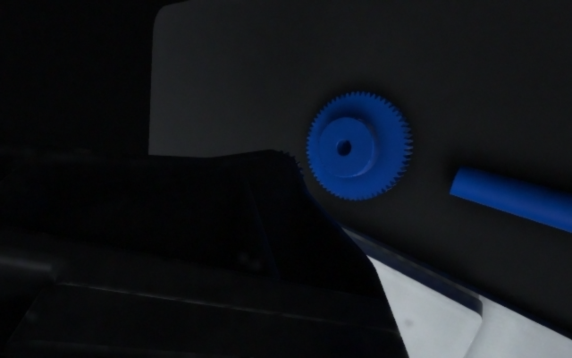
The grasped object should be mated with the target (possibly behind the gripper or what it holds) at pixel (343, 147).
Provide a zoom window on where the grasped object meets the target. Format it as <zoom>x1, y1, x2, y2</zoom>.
<zoom>240, 90, 400, 250</zoom>
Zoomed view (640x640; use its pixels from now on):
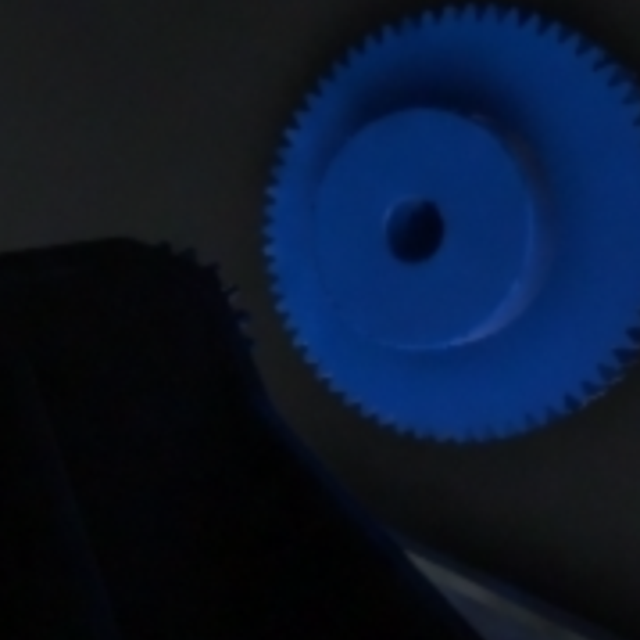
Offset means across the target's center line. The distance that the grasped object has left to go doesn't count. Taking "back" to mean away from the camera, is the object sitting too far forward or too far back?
too far back
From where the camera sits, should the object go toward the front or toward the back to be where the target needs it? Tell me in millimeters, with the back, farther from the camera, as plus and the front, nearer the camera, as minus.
-13.9 mm
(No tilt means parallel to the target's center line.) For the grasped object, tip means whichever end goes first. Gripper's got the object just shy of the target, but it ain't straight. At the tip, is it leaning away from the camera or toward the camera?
Away
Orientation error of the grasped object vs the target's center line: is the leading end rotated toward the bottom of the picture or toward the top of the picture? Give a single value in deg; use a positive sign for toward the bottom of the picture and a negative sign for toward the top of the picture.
-13
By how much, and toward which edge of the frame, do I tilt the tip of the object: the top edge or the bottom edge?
13° toward the bottom edge
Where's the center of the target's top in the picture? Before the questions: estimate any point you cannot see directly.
[412, 229]
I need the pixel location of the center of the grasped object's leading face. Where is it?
[171, 333]
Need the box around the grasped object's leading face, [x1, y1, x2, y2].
[92, 241, 257, 421]
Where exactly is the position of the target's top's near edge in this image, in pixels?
[532, 217]
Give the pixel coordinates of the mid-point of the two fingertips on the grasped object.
[113, 342]
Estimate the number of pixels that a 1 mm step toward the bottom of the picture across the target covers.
7.3
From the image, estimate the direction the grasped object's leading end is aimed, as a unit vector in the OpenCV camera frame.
[0.47, -0.32, 0.82]
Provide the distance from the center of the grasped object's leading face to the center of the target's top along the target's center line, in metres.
0.0380
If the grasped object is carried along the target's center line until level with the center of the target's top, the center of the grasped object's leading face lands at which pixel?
[330, 313]
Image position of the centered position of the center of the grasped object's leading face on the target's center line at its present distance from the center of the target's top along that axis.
[262, 229]
